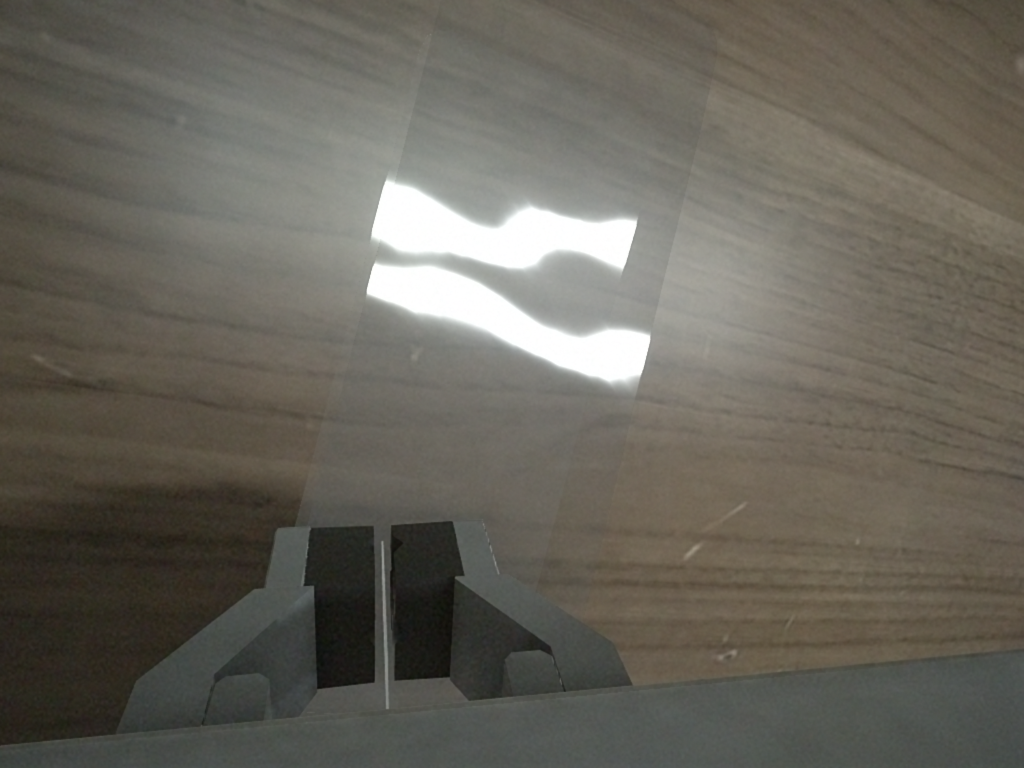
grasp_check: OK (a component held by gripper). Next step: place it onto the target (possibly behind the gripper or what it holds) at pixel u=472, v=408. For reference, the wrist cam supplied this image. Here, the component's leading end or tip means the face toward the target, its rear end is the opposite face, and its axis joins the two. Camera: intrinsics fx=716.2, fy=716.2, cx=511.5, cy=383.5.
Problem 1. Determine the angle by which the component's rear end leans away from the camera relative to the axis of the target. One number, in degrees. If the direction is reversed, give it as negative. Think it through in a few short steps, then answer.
Leading end at [515, 333]
30 mm back along its center line: [589, 330]
If it were straight, that would be at [589, 345]
The difference has a component of 3.6 px closer to the camera
At about 5.59 px/mm, that's 3.6 / 5.59 = 0.6 mm
Its rear end leans asin(0.6 / 30) = 1° that way, so its leading end points farther from the camera
=> -1
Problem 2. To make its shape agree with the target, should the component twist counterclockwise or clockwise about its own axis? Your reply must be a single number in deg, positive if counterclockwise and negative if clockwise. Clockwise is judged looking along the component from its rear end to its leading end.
1
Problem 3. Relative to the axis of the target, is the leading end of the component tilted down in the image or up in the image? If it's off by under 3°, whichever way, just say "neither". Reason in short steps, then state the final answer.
Leading end at [515, 333]
30 mm back along its center line: [589, 330]
If it were straight, that would be at [589, 345]
The difference has a component of 13.9 px up in the image
At about 6.35 px/mm, that's 13.9 / 6.35 = 2.2 mm
Its rear end leans asin(2.2 / 30) = 4° that way, so its leading end points down in the image
=> Down
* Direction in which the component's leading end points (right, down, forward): [-0.39, -0.05, 0.92]
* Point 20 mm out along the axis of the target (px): [505, 424]
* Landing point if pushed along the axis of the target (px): [478, 327]
